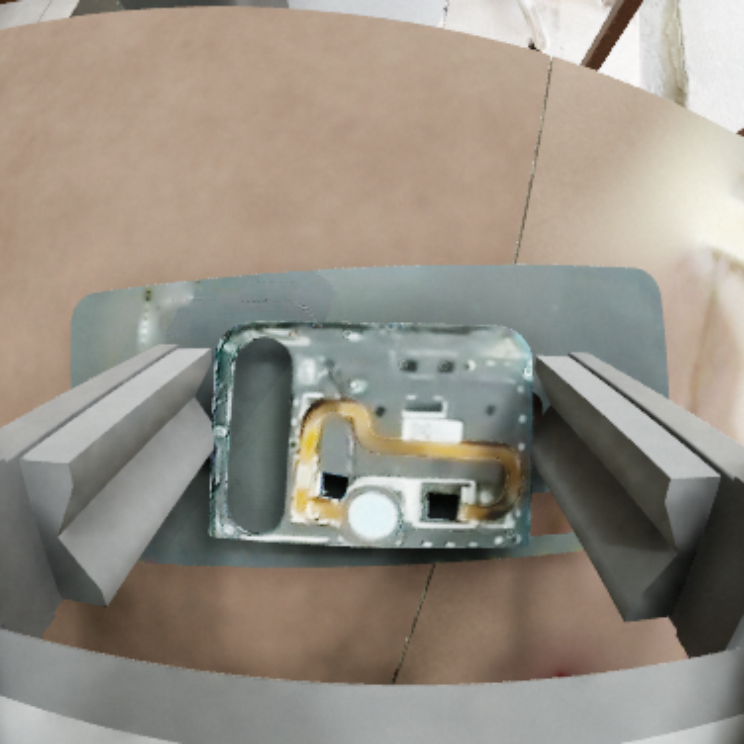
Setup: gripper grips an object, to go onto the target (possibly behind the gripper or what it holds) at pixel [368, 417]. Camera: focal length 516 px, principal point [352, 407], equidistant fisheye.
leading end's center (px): [371, 434]
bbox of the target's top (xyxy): [70, 267, 668, 560]
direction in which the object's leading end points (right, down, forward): [0.05, 0.07, 1.00]
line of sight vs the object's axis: 1°

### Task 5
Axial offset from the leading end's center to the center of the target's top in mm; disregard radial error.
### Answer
Hard to tell when looking along the axis: probably 4 to 17 mm. A look from the side would settle it.
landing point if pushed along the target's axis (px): [371, 431]

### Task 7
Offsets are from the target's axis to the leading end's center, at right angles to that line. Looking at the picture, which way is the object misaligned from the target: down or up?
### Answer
Down

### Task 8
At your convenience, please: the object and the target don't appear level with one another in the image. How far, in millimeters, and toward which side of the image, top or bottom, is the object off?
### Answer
Toward the bottom, 3.3 mm

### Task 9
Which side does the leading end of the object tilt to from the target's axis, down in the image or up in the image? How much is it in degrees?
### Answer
Unclear from this view: somewhere between 1° up and 39° down. I'd look again from closer, or from another side.

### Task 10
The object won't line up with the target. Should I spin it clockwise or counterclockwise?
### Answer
Spin it 4° counterclockwise.

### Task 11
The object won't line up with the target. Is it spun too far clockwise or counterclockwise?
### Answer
It's spun 4° too far clockwise.

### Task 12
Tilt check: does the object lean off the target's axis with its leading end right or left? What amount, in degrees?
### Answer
Unclear from this view: somewhere between 27° left and 13° right. I'd look again from closer, or from another side.

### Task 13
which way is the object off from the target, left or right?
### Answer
right

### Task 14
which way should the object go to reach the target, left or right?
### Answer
left
